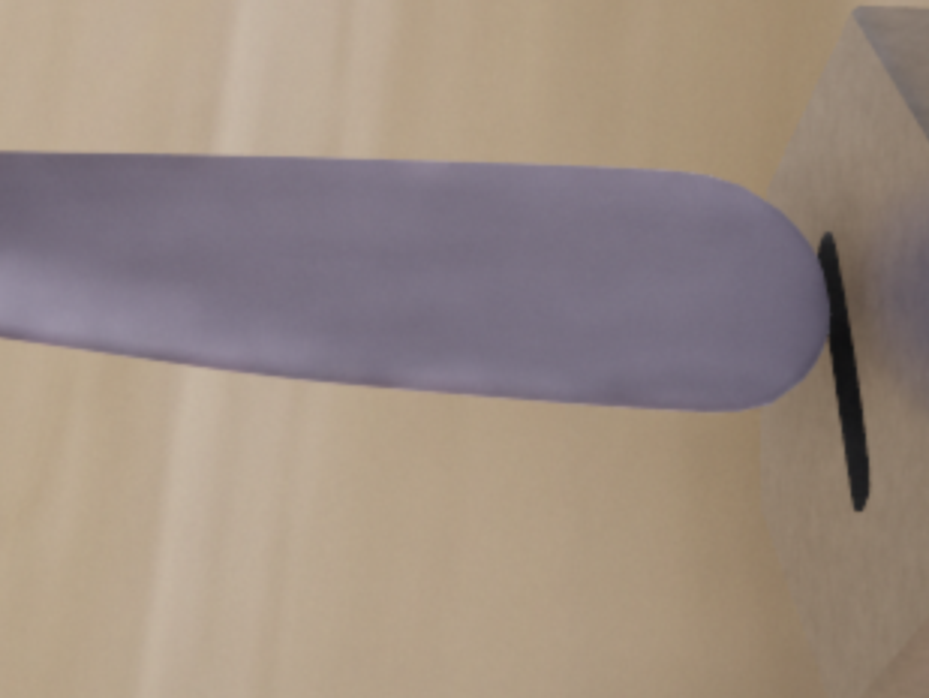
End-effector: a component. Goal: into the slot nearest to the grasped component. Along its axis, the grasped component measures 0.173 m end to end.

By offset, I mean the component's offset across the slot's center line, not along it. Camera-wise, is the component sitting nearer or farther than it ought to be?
nearer

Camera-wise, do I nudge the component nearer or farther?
farther

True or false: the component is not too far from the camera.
True

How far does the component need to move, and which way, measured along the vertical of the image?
5 mm toward the bottom

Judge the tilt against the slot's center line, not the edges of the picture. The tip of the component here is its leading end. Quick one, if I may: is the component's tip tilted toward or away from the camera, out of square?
Away

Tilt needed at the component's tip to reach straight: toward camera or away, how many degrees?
Toward, 4°

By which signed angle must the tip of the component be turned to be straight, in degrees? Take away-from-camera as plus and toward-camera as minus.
-4°

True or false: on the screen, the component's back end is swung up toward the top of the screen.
True

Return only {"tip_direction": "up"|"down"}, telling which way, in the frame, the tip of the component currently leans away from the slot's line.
{"tip_direction": "down"}
